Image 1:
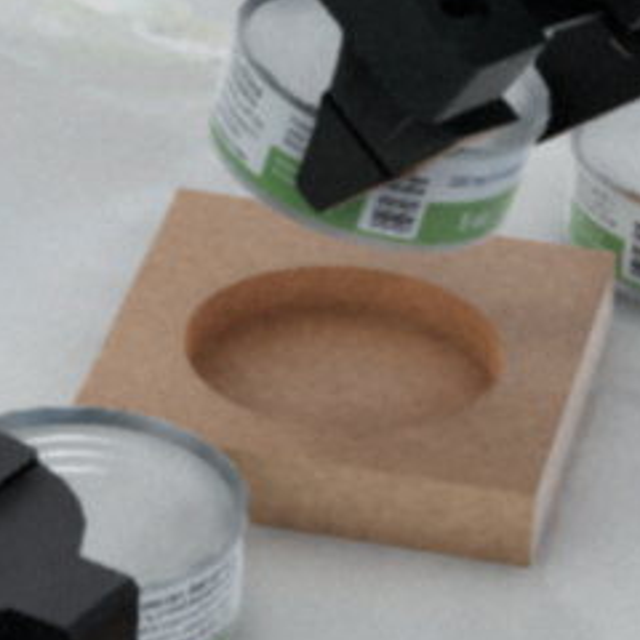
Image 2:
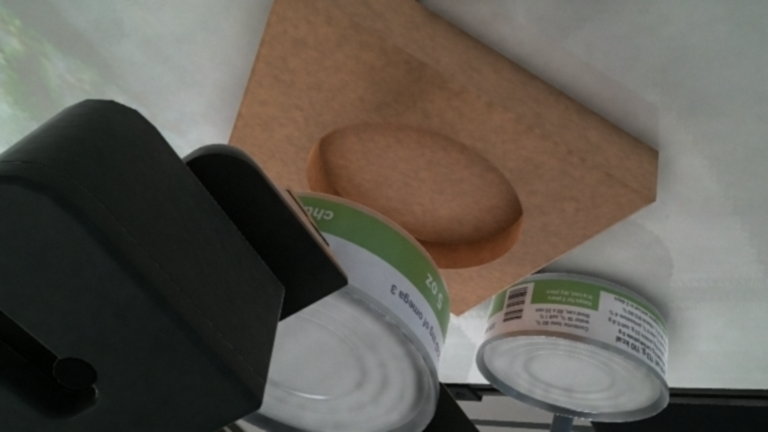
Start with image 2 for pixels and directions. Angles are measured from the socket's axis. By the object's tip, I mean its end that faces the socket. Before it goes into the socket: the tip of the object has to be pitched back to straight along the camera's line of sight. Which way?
Toward the lens
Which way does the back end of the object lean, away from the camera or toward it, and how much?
Toward the camera, 14 degrees.
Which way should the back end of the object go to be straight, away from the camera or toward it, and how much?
Away from the camera, 14 degrees.
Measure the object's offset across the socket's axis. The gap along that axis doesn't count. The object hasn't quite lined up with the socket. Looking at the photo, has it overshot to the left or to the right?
It has overshot to the left.
